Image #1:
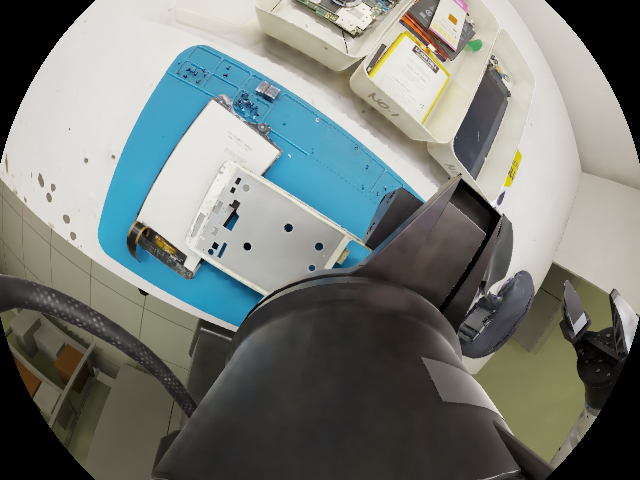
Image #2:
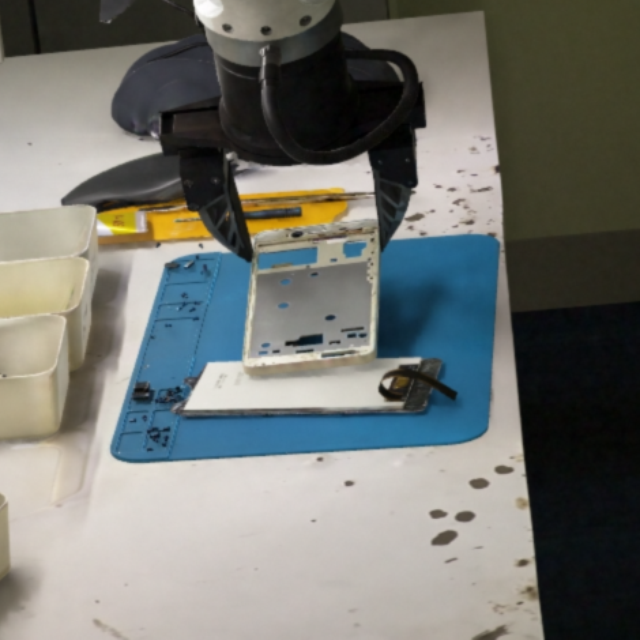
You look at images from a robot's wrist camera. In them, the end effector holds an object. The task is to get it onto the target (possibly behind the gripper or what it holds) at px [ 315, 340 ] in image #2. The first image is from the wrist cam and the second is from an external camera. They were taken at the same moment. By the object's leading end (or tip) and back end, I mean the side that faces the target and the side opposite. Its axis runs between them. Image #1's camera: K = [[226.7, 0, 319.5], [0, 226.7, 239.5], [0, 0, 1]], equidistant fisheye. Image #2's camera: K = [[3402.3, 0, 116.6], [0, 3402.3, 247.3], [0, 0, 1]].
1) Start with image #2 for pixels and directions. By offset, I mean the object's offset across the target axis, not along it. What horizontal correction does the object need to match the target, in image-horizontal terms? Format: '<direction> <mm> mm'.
left 2 mm

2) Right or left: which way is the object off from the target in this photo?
It's off to the right.

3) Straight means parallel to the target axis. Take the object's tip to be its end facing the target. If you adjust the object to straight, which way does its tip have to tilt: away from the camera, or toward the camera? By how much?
Toward the camera, 9.8 degrees

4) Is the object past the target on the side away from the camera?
Yes

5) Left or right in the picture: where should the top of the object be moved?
Right

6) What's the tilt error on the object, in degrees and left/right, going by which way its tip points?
3.4° right
